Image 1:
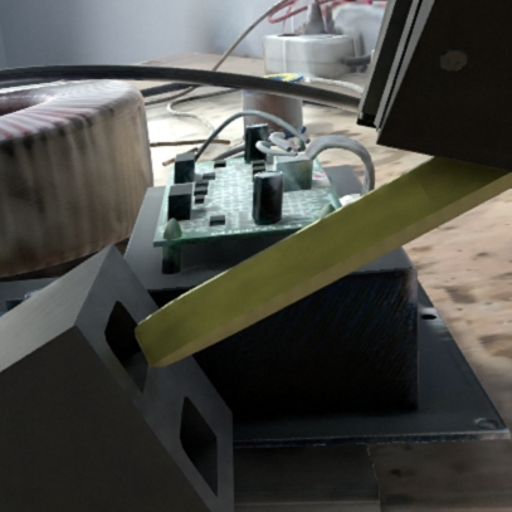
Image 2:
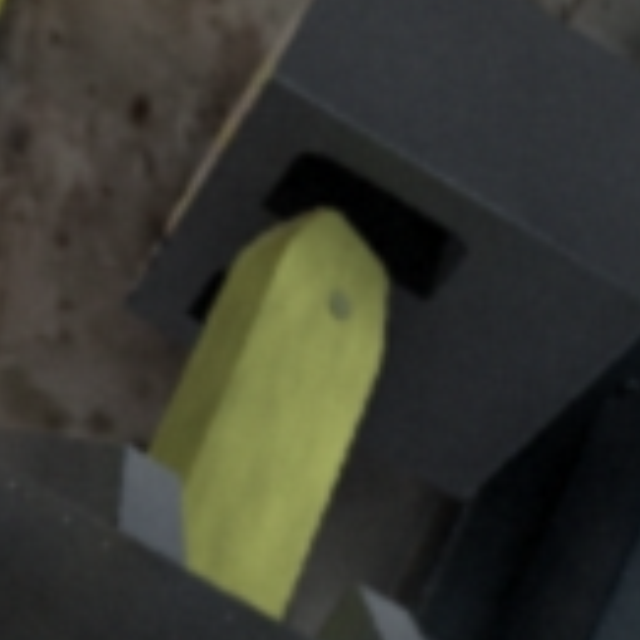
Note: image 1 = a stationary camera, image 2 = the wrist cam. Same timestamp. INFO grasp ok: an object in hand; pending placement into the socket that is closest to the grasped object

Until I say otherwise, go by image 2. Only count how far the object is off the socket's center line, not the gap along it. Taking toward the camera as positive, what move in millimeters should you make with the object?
2 mm

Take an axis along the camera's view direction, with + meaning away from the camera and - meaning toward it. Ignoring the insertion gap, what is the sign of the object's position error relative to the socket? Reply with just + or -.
+

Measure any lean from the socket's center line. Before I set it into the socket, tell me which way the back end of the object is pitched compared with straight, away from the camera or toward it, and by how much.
Away from the camera by 3°

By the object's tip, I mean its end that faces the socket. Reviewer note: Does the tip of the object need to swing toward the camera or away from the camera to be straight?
The tip needs to swing 3° away from the camera.

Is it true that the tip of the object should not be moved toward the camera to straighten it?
Yes

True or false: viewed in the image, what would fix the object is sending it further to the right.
True

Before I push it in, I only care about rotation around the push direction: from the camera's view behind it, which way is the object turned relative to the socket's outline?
Clockwise
